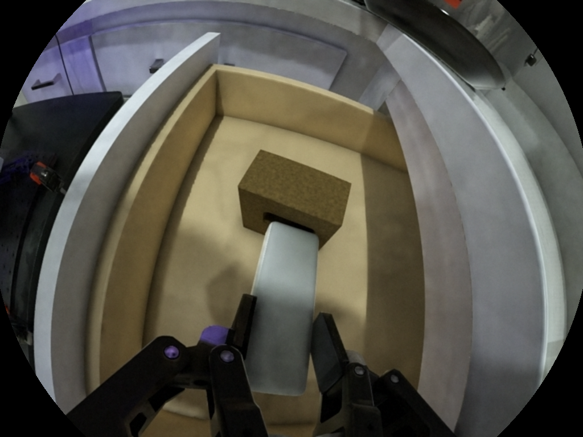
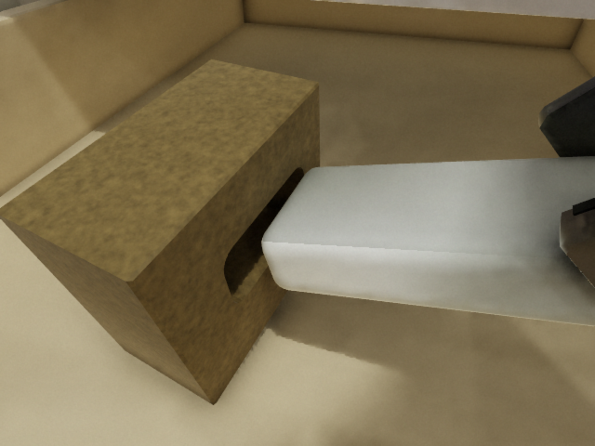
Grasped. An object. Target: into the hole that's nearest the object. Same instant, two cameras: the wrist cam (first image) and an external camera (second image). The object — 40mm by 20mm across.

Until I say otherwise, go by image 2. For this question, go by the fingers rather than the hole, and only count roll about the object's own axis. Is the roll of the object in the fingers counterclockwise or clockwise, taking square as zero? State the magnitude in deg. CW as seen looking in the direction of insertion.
0 deg
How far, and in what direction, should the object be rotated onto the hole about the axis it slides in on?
7 degrees counterclockwise
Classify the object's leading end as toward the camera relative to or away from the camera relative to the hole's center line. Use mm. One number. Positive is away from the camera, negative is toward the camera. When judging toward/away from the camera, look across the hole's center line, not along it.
2
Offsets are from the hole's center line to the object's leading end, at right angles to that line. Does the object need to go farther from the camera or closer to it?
Closer to the camera, by 2 mm.
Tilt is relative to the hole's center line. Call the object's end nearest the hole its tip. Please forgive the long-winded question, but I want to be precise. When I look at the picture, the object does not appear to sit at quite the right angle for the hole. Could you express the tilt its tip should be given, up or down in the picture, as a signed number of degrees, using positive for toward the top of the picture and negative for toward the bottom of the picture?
+16°
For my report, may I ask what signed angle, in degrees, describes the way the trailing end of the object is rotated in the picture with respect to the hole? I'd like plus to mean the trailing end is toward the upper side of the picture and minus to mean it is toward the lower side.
+16°
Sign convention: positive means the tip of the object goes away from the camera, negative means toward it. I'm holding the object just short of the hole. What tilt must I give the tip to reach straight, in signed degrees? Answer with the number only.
-7
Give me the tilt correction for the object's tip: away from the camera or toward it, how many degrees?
Toward the camera, 7°
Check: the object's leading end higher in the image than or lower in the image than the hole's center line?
Higher
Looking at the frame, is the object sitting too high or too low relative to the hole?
Too high
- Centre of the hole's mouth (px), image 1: [288, 226]
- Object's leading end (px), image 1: [292, 232]
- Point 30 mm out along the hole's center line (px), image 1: [274, 260]
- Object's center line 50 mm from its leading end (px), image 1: [283, 292]
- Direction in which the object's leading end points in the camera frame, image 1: [0.12, -0.73, 0.67]
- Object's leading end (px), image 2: [290, 223]
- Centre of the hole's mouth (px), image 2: [270, 232]
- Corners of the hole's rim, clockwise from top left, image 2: [303, 159], [306, 212], [236, 310], [219, 262]
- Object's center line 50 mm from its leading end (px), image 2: [472, 229]
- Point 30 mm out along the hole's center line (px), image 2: [365, 269]
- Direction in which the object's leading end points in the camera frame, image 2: [-0.90, -0.03, 0.44]
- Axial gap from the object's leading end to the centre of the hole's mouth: 4 mm
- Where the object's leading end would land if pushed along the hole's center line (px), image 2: [279, 219]
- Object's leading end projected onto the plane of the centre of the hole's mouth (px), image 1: [294, 228]
